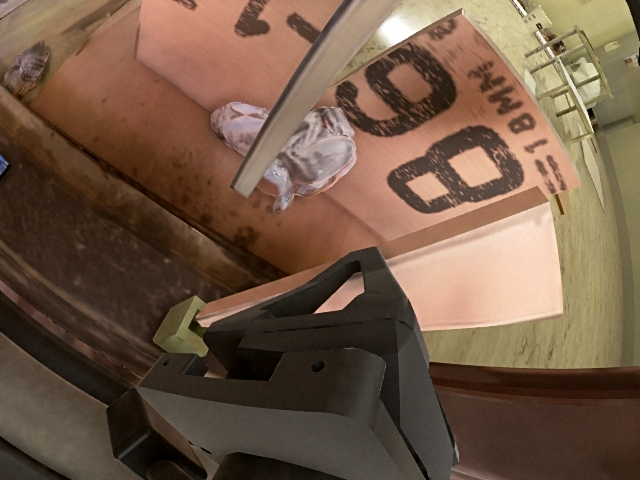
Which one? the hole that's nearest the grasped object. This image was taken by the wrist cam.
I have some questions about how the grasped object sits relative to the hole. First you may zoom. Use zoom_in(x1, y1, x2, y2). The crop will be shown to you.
zoom_in(170, 260, 270, 360)
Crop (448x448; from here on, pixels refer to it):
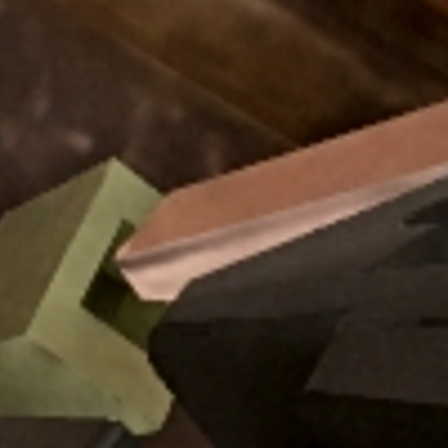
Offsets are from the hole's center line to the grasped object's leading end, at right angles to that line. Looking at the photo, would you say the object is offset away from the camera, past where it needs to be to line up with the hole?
Yes
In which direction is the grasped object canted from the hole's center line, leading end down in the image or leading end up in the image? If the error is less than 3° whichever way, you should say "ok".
up
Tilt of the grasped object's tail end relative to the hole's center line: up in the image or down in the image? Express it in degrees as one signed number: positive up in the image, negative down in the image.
-10
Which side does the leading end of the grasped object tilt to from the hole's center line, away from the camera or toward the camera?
toward
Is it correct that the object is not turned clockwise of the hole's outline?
No
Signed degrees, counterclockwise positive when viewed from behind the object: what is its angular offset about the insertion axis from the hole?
-14
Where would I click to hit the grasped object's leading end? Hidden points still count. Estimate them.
[156, 244]
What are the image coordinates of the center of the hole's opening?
[135, 285]
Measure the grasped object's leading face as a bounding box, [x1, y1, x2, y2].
[111, 191, 198, 299]
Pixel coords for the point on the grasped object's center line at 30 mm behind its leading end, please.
[281, 230]
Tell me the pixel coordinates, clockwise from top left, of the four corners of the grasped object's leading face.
[170, 191], [198, 232], [141, 299], [111, 257]
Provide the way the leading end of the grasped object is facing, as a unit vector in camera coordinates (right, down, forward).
[-0.85, 0.22, 0.48]
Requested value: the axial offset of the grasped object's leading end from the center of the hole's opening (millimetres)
5 mm
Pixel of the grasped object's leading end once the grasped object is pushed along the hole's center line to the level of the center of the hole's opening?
[139, 251]
